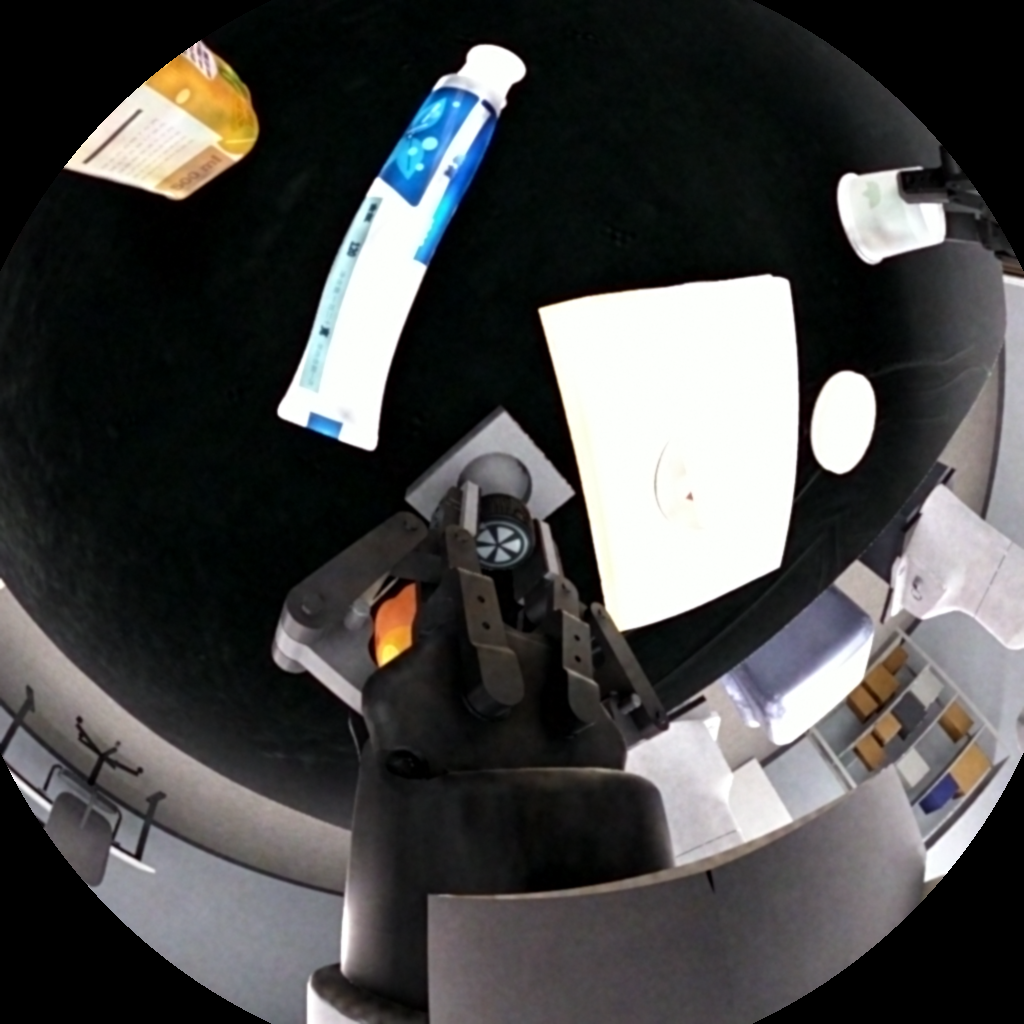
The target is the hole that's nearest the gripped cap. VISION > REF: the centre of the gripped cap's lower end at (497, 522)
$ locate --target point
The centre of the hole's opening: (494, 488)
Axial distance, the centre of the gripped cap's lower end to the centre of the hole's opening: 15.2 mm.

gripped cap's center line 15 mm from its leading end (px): (498, 543)
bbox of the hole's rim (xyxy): [456, 452, 532, 523]
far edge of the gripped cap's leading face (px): (506, 547)
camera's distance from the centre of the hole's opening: 18.7 cm
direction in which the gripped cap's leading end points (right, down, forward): [-0.04, -0.57, 0.82]
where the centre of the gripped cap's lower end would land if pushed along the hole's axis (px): (493, 507)
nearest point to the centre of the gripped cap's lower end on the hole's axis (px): (499, 502)
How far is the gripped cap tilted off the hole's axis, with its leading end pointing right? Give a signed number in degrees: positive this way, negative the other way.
9
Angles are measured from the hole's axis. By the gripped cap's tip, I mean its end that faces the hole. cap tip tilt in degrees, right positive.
9
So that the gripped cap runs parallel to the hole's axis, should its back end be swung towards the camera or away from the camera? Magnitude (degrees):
towards, 7°
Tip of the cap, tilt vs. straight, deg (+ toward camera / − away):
7°
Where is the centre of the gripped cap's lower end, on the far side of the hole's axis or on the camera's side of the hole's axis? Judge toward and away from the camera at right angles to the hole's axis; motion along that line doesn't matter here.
far side
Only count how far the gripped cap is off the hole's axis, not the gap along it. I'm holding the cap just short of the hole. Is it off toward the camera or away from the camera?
It's off away from the camera.
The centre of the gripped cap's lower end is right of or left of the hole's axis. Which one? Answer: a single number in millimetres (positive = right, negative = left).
-3
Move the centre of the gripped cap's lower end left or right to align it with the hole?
right
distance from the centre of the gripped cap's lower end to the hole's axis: 10 mm
